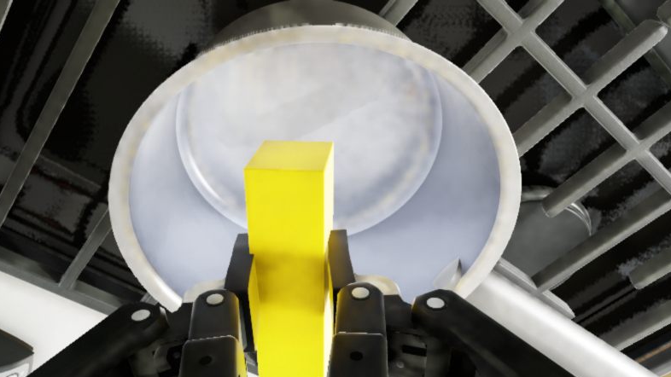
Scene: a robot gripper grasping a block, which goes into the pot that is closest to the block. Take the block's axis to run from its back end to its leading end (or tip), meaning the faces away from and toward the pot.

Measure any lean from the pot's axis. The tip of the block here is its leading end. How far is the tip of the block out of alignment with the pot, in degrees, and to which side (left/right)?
9 degrees, right

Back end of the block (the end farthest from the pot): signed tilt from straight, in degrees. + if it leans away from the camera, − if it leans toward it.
-14°

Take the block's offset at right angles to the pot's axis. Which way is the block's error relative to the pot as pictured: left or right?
Left

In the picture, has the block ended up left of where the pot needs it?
Yes

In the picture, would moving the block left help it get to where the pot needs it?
No

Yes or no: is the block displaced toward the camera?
Yes
